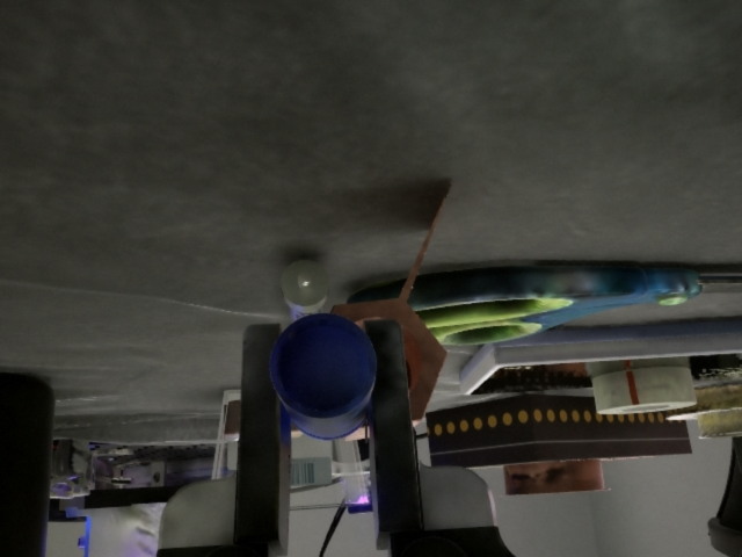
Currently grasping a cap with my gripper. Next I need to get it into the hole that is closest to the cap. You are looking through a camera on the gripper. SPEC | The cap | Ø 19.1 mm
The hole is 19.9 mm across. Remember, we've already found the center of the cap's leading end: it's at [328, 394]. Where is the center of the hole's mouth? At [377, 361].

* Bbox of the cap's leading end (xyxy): [283, 350, 373, 440]
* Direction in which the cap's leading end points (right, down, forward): [-0.04, 0.31, 0.95]
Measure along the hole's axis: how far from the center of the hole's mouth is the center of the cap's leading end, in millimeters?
Hard to tell when looking along the axis: roughly 0 to 15 mm. A side view would settle it.
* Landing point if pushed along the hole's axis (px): [328, 396]
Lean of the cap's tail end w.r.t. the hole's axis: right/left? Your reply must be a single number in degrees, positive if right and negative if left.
-1.1
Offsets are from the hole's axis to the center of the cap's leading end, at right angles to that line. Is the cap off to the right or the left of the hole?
It's off to the left.
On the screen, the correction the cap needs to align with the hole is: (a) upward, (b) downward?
(a) upward
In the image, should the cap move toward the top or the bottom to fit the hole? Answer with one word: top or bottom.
top
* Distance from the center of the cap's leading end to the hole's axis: 13.1 mm
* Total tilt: 1.1°
